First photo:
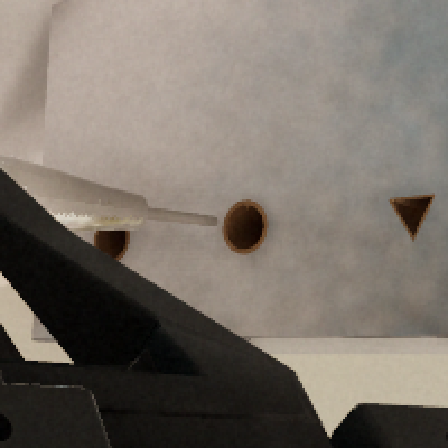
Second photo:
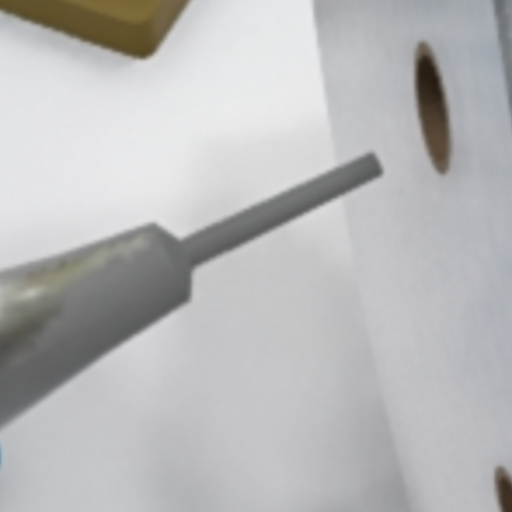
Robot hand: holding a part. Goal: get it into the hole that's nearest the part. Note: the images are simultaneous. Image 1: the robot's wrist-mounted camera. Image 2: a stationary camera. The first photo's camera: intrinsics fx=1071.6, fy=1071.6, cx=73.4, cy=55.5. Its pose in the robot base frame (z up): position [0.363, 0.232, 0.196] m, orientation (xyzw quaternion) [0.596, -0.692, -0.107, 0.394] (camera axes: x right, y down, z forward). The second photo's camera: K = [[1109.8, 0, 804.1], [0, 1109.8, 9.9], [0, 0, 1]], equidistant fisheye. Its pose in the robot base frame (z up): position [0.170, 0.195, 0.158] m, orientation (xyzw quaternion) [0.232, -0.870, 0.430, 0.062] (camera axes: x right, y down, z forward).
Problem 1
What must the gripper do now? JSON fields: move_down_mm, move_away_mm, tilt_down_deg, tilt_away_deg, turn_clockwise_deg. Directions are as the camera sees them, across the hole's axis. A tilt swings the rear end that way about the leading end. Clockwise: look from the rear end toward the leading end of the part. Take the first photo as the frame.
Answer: {"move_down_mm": -0.4, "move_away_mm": -3.6, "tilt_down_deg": -6, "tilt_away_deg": -14, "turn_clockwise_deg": 0}
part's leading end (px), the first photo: [214, 221]
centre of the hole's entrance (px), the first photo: [244, 227]
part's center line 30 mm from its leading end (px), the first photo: [82, 205]
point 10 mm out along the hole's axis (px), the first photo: [213, 218]
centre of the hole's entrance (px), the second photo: [431, 108]
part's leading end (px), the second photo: [377, 163]
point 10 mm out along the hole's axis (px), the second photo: [307, 127]
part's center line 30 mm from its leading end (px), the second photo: [31, 328]
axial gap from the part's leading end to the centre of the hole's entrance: 4.9 mm
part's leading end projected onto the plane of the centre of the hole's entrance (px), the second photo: [437, 153]
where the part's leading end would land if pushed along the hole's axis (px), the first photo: [229, 225]
